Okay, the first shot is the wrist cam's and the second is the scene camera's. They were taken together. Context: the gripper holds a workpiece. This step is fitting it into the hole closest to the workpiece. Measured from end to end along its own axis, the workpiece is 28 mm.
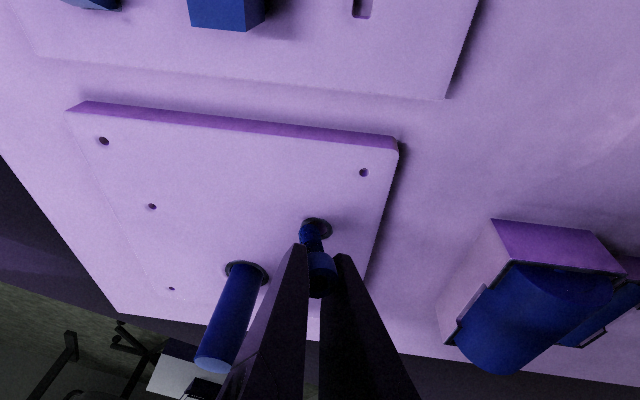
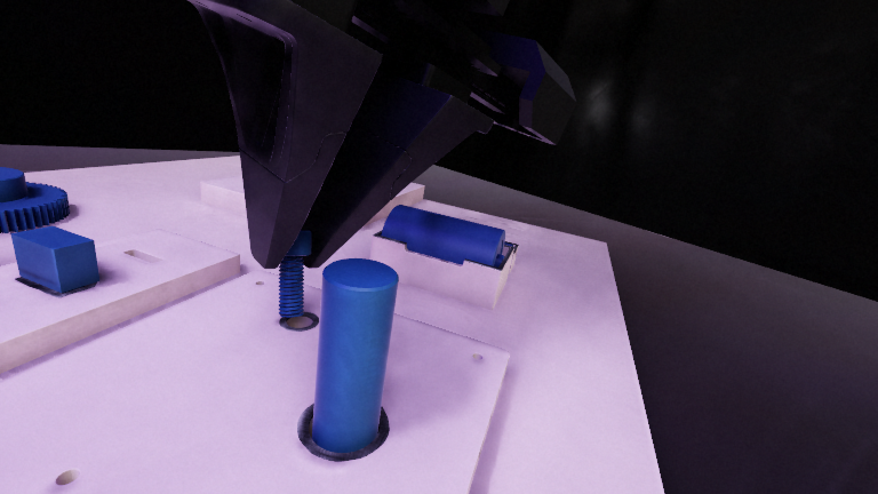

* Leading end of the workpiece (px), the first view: (308, 231)
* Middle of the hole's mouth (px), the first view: (316, 229)
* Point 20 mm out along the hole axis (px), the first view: (309, 270)
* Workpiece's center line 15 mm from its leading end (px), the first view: (313, 256)
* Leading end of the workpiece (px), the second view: (291, 314)
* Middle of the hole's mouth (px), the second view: (299, 321)
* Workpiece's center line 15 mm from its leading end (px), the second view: (291, 270)
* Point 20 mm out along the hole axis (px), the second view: (302, 268)
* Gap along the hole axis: 3 mm
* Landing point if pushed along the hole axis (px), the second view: (290, 323)
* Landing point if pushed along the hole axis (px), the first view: (309, 225)
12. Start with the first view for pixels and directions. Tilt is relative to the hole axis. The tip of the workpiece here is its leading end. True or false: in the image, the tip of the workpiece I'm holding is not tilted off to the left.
False
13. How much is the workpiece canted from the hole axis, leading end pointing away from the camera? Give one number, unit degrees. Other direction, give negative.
14
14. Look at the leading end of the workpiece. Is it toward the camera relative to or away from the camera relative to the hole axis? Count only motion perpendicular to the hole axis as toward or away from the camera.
Toward
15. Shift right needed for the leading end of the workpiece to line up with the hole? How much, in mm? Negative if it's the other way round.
3
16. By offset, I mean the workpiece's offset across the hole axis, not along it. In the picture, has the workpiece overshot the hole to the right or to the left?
It has overshot to the left.
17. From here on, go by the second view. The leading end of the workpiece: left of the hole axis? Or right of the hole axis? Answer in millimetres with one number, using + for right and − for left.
-3
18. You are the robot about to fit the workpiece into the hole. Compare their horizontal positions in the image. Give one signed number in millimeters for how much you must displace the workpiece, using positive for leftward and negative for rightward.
-3 mm
